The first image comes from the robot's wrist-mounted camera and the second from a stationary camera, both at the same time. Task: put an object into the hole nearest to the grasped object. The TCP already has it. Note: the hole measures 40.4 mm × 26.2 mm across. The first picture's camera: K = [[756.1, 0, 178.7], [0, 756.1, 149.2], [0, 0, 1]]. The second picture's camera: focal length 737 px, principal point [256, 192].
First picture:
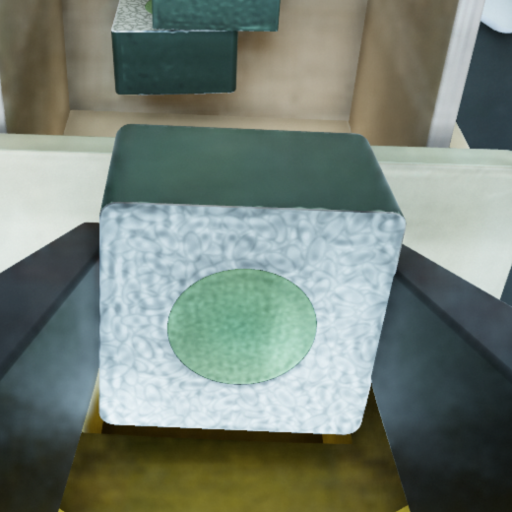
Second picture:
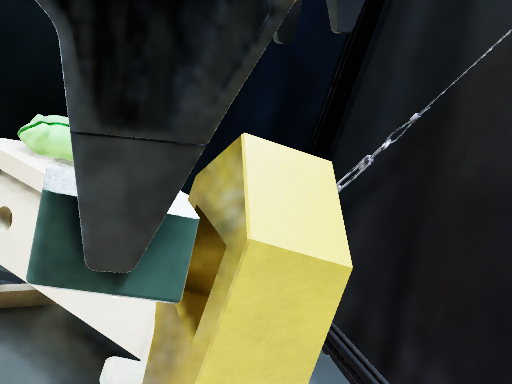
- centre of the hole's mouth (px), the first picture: [216, 369]
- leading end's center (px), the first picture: [226, 376]
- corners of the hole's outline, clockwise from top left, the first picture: [103, 306], [331, 316], [352, 446], [79, 433]
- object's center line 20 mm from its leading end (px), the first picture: [236, 269]
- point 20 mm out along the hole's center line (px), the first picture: [221, 278]
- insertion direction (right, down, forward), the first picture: [-0.01, 0.83, 0.55]
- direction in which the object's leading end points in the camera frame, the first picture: [-0.04, 0.89, 0.45]
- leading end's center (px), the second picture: [182, 242]
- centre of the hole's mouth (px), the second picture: [194, 268]
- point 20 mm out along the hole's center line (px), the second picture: [120, 248]
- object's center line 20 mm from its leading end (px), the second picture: [105, 230]
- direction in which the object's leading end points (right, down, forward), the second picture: [0.95, 0.18, 0.27]
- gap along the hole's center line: 4.9 mm
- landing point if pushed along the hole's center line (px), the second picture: [199, 247]
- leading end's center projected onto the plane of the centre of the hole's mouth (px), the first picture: [225, 397]

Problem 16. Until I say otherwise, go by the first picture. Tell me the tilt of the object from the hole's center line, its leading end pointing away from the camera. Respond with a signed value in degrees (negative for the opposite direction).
-7

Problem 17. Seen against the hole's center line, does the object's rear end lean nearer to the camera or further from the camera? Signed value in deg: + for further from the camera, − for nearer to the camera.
7

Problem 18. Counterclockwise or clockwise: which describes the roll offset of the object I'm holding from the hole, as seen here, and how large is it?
Counterclockwise, 2°.

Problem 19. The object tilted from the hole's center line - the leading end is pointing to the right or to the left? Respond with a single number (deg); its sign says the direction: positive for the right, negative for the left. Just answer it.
-1

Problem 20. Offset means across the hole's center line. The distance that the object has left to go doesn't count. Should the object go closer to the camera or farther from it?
Farther

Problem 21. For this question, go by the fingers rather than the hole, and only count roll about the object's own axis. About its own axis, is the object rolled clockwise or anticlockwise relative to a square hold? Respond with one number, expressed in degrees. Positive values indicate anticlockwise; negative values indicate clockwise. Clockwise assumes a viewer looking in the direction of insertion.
1

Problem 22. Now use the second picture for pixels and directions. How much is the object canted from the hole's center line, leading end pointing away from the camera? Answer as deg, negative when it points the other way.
-3
